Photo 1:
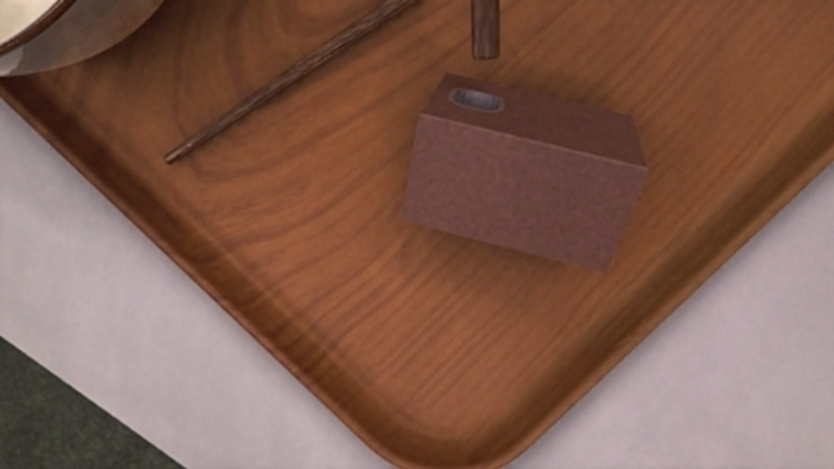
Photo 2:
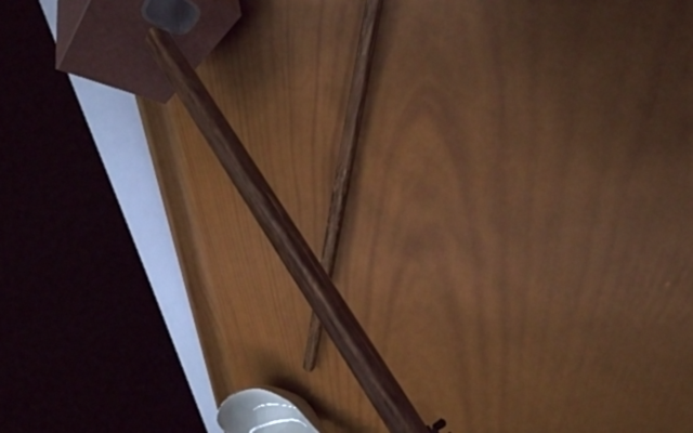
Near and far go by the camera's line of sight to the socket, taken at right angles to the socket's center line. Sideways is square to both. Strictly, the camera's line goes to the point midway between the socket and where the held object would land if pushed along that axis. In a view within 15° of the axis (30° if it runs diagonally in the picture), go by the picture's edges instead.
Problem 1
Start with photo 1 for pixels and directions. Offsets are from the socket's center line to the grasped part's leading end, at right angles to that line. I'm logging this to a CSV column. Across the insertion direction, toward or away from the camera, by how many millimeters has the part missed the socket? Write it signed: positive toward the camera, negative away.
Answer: 4.5
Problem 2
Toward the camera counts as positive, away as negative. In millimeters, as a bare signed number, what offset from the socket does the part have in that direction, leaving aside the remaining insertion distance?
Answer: 4.5
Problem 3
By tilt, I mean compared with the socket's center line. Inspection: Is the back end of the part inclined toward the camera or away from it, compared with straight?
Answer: The back end is inclined 16° away from the camera.
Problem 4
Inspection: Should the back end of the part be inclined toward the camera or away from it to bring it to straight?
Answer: The back end should be inclined 16° toward the camera.
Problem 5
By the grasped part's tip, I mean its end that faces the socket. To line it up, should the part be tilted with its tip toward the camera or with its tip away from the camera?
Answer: Tilt it 16° with its tip away from the camera.
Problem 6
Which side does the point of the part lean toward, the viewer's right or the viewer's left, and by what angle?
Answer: The viewer's right, 14°
